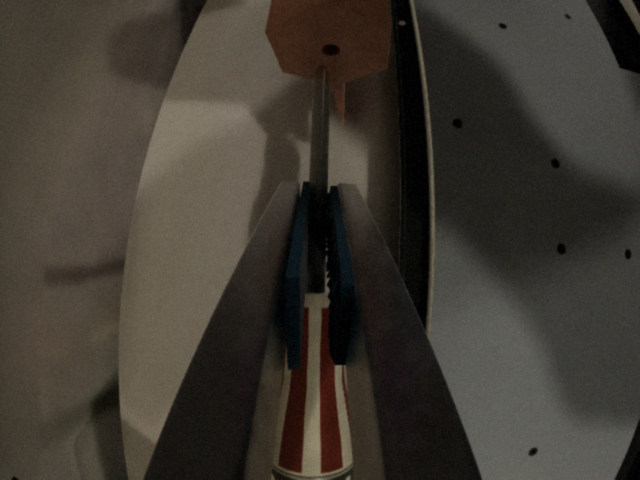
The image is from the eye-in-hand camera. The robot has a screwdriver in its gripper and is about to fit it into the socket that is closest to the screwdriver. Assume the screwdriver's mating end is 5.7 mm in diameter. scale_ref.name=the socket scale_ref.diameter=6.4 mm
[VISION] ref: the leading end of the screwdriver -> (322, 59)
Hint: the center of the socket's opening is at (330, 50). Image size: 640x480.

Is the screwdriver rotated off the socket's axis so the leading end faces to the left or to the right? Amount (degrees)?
0.4° left
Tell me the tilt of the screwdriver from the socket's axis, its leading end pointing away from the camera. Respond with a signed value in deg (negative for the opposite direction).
0.3
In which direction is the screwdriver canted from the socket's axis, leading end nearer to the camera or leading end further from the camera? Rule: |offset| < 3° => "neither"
neither
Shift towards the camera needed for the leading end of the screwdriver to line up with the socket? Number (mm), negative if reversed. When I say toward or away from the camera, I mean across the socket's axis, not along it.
1.9
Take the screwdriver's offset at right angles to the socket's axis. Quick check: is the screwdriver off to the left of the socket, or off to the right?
It's off to the left.
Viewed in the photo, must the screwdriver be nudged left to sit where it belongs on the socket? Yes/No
No
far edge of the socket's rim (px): (330, 55)
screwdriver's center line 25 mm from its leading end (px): (320, 118)
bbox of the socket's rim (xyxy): [321, 44, 340, 55]
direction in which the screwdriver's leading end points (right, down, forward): [0.03, -0.99, 0.10]
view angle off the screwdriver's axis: 50.3°
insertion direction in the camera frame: [0.04, -0.99, 0.10]
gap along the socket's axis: 3.2 mm
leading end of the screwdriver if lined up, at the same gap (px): (330, 56)
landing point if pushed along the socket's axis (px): (322, 53)
